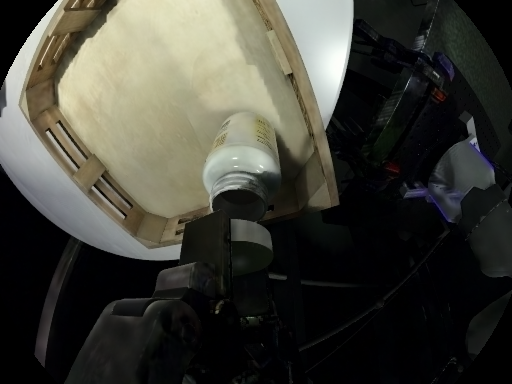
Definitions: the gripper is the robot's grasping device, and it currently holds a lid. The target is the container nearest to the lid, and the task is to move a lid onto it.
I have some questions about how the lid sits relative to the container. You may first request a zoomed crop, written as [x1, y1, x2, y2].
[180, 150, 310, 280]
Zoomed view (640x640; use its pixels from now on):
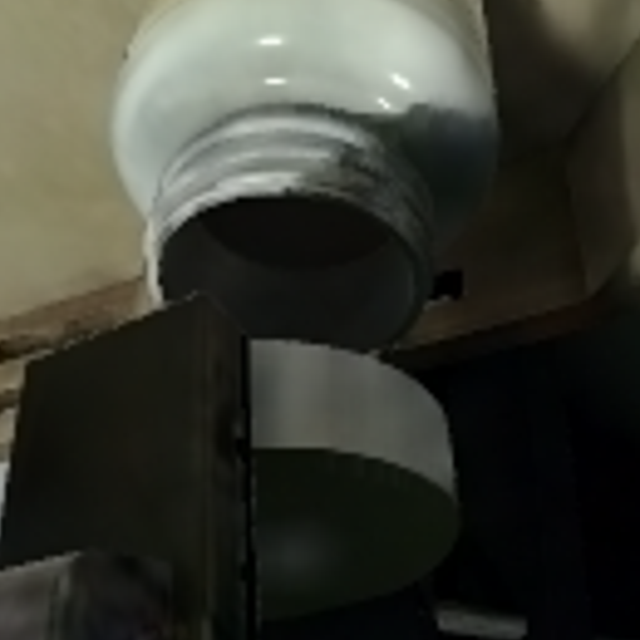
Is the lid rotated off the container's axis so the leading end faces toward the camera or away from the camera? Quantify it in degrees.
away, 1°
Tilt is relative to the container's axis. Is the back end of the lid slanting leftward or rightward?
It slants rightward.
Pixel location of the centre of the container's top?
[286, 288]
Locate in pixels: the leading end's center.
[261, 455]
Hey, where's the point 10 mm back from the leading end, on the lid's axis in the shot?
[265, 538]
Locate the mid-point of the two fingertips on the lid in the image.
[247, 445]
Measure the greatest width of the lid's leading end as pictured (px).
372 px
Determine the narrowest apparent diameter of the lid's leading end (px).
199 px
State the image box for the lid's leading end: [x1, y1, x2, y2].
[74, 339, 446, 538]
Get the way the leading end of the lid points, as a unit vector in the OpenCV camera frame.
[-0.11, -0.68, 0.72]
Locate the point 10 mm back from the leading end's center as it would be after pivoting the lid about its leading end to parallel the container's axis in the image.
[252, 538]
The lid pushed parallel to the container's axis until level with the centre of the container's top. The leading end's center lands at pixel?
[280, 288]
